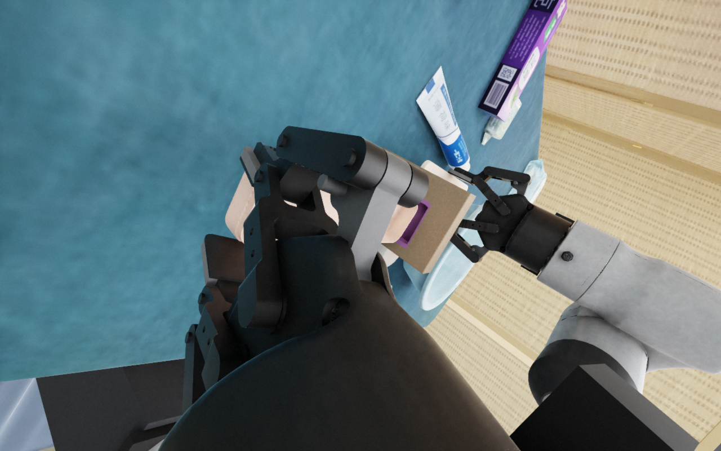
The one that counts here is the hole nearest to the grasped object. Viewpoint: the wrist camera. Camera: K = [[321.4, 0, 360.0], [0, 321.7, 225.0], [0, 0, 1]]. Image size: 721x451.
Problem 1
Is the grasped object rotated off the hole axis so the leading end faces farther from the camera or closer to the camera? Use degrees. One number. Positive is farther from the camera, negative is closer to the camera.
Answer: -0.1

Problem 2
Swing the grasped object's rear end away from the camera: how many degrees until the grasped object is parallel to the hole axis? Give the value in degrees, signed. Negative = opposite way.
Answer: -0.1

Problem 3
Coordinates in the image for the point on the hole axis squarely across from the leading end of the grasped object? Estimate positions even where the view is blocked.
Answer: [398, 219]

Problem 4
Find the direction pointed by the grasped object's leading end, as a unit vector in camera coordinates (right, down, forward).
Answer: [0.55, 0.04, 0.83]

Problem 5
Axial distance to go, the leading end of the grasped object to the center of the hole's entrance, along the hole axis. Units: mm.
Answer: Hard to tell at this size: about 0 to 40 mm. A closer look would settle it.

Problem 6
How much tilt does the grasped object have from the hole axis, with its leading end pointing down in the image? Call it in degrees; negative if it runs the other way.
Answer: -1.3

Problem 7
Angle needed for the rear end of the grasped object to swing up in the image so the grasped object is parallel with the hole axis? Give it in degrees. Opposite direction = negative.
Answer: 1.3

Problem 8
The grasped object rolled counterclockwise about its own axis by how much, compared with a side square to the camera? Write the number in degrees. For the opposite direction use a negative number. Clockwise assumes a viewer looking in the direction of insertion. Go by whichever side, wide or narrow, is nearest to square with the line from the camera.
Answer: -27.6

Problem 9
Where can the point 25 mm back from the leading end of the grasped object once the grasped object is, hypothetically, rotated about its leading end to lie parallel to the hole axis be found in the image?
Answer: [392, 217]

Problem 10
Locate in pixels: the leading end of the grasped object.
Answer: [402, 219]

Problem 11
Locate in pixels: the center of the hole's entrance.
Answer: [410, 221]

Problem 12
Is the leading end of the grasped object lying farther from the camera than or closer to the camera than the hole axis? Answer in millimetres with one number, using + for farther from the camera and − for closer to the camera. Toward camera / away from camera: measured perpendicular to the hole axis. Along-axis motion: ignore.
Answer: -5

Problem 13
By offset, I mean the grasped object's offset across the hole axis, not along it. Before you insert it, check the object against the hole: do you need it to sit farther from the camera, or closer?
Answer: Farther

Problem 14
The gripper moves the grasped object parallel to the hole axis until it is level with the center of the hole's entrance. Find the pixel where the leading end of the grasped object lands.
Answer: [414, 221]

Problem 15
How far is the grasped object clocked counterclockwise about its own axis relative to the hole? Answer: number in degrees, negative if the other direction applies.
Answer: -3.8

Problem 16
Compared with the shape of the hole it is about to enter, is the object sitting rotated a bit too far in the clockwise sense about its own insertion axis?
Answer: Yes
